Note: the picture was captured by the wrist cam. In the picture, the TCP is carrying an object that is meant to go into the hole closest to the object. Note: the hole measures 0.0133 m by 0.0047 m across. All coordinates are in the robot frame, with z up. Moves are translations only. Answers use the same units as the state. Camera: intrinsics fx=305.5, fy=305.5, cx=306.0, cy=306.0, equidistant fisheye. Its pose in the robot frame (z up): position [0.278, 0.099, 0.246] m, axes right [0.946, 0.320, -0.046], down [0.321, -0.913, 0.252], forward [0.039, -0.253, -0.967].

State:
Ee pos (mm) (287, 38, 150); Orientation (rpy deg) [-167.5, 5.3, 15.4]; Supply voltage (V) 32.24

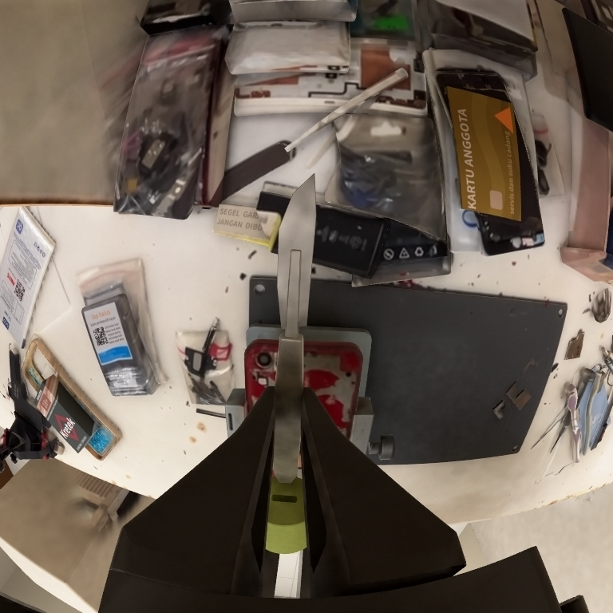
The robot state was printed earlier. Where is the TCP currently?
(287, 38, 150)
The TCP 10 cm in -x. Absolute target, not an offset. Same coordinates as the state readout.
(187, 38, 150)
